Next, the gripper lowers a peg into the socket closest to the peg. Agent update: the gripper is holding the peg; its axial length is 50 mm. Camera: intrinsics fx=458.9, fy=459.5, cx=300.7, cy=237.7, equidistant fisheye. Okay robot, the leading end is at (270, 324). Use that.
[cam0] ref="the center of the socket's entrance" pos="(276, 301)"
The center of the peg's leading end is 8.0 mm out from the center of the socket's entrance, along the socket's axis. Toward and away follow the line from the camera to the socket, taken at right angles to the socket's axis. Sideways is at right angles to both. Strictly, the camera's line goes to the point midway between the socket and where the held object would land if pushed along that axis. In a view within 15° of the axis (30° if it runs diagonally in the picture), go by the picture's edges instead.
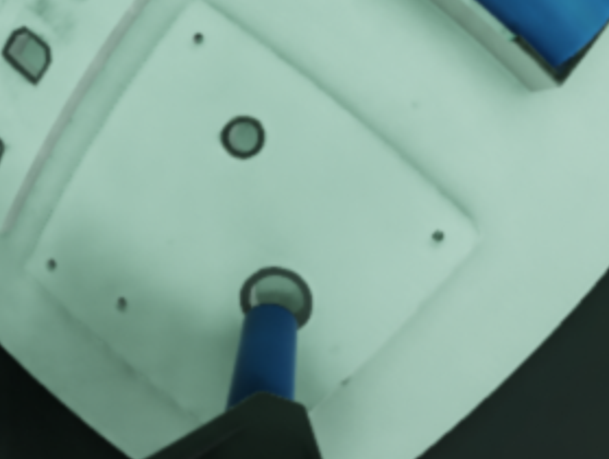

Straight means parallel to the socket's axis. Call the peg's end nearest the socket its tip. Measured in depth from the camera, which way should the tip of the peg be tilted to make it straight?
Away from the camera

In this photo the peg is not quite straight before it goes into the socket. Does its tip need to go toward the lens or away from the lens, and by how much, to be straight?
Away from the lens, 12°

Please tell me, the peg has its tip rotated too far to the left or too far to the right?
Too far to the left.

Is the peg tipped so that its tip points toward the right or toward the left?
Its tip points toward the left.

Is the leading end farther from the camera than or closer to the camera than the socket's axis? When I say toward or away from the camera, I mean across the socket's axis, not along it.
Farther

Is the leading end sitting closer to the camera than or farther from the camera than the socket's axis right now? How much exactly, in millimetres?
Farther, 4.0 mm

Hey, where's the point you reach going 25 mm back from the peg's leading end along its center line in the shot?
(262, 386)

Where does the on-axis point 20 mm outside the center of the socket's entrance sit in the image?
(265, 329)

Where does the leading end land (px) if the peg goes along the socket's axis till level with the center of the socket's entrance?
(274, 314)
